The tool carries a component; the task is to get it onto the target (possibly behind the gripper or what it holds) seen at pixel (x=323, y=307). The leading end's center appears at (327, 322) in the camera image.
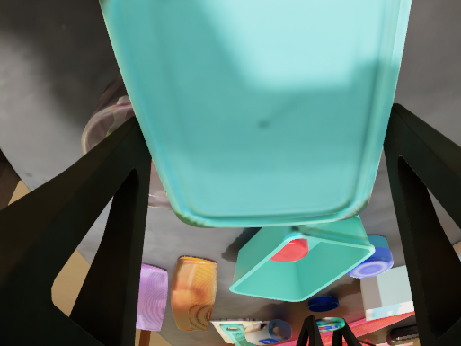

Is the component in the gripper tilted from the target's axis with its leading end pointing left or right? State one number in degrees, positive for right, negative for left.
+2
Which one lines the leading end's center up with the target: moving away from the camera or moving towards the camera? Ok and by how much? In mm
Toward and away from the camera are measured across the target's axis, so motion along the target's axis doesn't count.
Unclear from this view: probably between 6 mm towards and 9 mm away. A closer look or another angle would help.
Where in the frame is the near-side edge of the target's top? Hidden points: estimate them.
(322, 302)
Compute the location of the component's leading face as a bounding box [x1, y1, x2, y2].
[309, 317, 344, 327]
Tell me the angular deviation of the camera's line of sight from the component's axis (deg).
73 degrees
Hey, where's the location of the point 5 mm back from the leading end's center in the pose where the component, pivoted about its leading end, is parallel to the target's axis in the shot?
(327, 326)
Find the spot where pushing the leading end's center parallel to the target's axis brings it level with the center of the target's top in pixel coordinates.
(325, 305)
